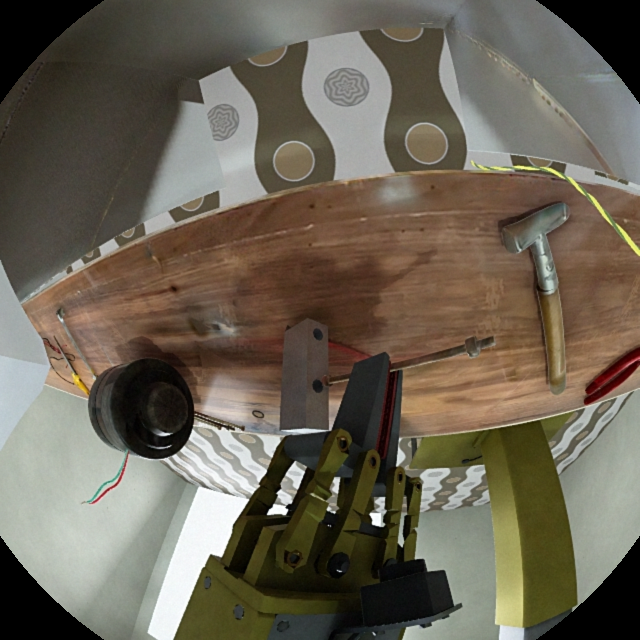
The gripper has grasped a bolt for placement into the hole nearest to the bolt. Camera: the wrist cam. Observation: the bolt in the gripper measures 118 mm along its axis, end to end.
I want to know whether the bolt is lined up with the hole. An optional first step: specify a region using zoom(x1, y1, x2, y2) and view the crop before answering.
zoom(270, 330, 370, 430)
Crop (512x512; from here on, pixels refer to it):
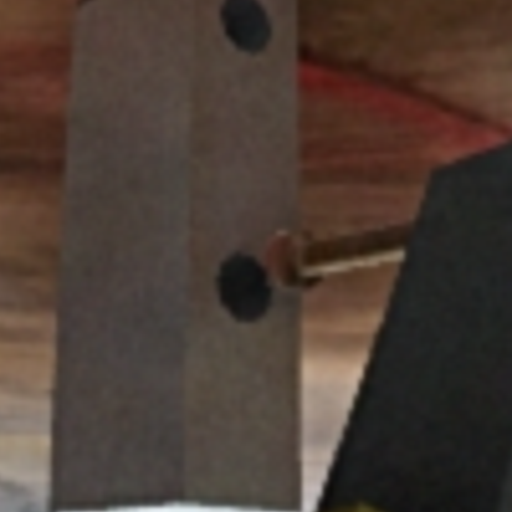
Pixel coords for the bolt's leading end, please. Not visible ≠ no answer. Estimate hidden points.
[282, 263]
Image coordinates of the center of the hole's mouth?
[244, 288]
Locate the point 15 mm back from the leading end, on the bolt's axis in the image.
[358, 248]
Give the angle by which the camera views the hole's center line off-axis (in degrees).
42.4°
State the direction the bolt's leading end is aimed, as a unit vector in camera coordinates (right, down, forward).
[-0.66, 0.29, 0.70]
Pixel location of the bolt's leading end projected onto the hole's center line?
[285, 276]
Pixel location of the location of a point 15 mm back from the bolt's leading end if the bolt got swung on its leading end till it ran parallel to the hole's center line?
[358, 239]
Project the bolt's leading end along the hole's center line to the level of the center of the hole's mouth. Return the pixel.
[241, 275]
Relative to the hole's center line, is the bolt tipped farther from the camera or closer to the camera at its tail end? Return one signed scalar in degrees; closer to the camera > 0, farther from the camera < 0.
1.4
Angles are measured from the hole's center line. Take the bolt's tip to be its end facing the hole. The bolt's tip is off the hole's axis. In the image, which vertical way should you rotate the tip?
Down
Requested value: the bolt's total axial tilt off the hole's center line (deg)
4.4°
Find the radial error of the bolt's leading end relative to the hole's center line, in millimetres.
1.9 mm
